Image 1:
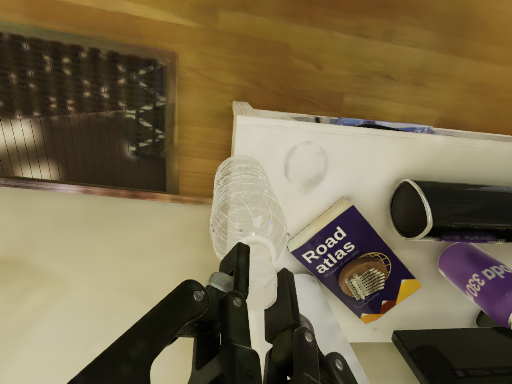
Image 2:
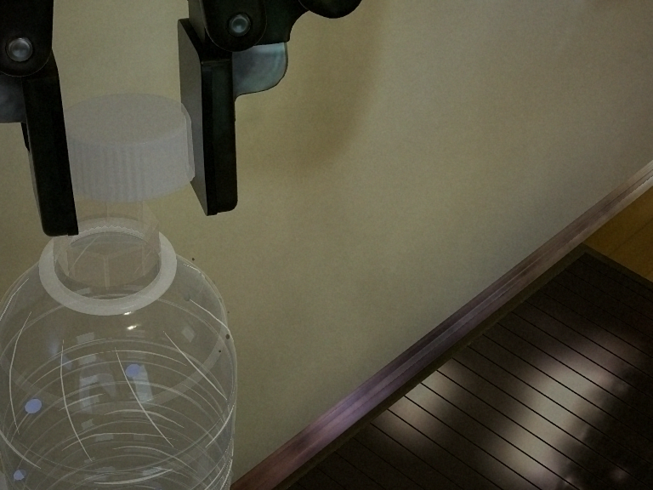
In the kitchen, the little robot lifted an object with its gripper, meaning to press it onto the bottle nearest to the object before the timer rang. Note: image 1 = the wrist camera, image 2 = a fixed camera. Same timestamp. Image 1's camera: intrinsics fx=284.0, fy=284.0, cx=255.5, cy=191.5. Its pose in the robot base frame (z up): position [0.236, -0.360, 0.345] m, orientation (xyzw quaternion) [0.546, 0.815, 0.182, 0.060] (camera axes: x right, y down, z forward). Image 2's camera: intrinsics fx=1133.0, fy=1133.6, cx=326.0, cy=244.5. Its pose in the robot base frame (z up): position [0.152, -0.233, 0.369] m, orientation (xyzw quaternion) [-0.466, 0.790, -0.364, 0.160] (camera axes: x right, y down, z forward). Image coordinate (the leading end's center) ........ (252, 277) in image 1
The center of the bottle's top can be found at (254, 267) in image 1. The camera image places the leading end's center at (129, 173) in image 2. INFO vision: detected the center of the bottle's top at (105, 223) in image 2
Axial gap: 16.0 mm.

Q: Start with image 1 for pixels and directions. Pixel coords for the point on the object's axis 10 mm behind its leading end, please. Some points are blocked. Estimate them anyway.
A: (251, 291)
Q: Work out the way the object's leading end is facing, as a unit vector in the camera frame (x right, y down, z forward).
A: [0.06, -0.54, 0.84]
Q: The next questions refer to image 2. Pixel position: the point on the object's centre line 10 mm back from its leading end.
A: (126, 130)
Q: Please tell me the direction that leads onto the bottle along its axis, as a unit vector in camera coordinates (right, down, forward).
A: [-0.09, 0.72, 0.68]
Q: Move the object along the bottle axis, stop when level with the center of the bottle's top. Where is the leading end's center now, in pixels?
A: (131, 227)
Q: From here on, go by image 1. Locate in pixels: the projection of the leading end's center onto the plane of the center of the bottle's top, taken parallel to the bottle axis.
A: (250, 261)
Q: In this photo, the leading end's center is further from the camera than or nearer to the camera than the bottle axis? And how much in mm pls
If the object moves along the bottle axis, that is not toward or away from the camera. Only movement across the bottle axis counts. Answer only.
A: 5.6 mm nearer
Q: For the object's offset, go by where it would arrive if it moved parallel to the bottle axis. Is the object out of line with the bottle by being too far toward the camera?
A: Yes
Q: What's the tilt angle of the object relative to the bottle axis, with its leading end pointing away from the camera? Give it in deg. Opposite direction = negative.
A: -11
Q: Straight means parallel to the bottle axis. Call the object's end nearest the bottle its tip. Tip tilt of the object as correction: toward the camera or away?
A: As correction, the tip should be tilted 11° away from the camera.
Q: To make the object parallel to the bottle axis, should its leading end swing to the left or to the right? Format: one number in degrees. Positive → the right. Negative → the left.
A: -10
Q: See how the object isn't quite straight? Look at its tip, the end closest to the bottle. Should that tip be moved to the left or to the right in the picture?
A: Left
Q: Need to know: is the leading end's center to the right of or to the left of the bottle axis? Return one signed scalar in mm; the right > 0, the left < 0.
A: -2.2
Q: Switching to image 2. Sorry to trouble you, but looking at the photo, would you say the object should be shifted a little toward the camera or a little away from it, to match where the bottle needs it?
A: away
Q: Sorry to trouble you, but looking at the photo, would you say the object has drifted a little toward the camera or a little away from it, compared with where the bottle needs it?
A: toward
